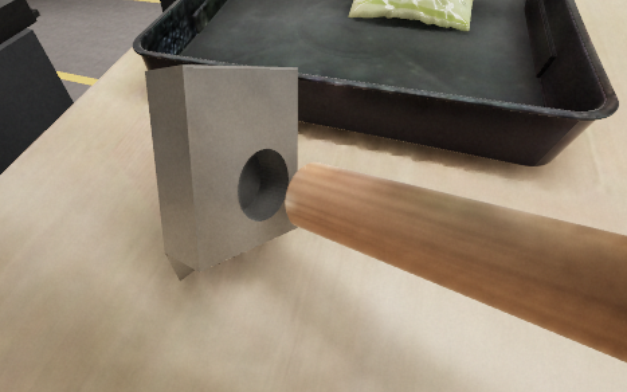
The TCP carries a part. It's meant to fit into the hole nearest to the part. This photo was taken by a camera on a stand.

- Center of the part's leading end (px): (304, 193)
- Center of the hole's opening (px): (264, 185)
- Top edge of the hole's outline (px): (272, 149)
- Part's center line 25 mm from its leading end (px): (361, 211)
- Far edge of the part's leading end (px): (321, 197)
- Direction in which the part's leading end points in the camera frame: [-0.67, -0.25, 0.70]
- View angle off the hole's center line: 48.3°
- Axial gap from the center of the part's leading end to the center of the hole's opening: 1.41 cm
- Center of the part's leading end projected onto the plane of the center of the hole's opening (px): (278, 188)
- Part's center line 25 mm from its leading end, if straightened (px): (361, 206)
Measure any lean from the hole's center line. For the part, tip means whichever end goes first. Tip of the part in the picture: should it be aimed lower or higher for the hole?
lower
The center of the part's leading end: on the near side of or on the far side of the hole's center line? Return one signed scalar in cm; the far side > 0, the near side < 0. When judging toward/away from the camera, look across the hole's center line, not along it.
0.87
